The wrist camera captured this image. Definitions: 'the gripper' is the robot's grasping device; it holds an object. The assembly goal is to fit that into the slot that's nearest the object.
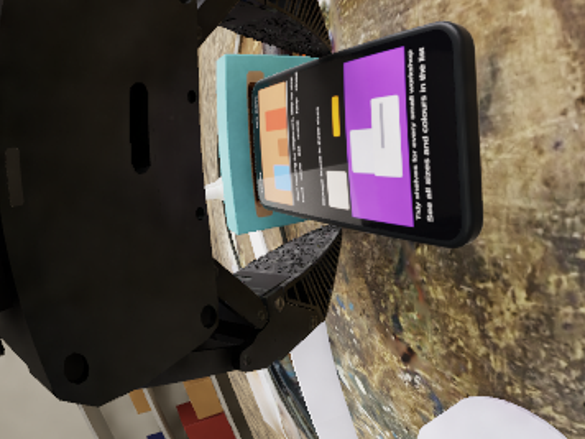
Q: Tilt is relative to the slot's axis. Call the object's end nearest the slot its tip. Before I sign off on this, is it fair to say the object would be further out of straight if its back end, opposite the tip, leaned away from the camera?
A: Yes
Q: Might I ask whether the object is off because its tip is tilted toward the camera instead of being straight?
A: Yes
